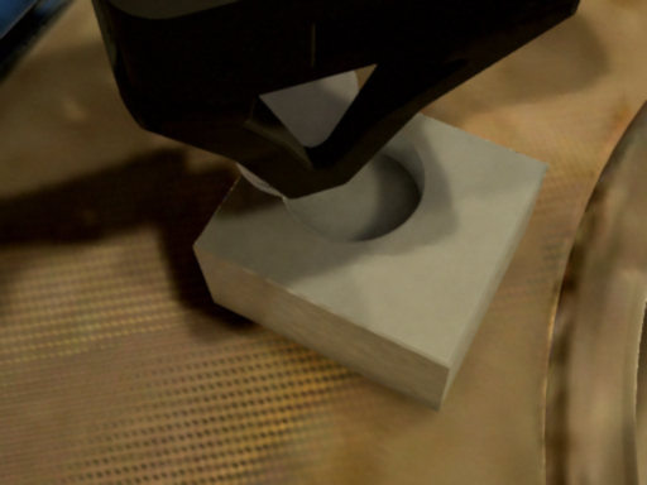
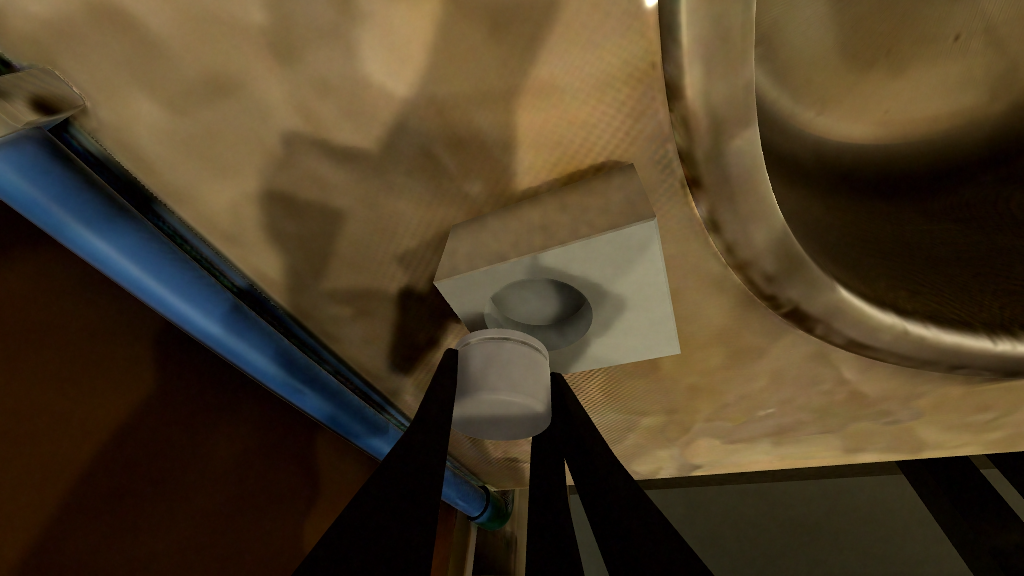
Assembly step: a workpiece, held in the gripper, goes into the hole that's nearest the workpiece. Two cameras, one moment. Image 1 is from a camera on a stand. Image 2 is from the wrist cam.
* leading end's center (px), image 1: (296, 139)
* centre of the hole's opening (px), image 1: (352, 177)
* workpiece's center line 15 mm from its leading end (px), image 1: (288, 104)
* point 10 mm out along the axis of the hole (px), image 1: (351, 154)
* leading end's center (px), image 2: (500, 356)
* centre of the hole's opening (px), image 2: (537, 318)
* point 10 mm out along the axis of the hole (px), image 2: (537, 342)
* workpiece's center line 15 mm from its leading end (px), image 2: (497, 400)
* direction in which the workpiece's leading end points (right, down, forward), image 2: [0.04, -0.73, 0.68]
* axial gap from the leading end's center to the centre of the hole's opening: 10.6 mm
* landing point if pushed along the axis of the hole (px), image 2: (503, 331)
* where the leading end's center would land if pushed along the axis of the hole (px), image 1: (299, 164)
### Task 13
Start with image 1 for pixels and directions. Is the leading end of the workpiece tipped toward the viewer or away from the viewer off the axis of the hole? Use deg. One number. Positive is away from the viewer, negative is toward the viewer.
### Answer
+4
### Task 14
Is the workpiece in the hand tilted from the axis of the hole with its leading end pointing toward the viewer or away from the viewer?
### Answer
away
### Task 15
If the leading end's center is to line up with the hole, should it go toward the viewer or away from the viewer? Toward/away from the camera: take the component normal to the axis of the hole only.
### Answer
toward
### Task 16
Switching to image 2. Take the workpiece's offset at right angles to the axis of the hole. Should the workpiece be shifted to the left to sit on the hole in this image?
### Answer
No
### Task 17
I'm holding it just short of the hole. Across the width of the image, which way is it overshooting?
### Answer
To the left.
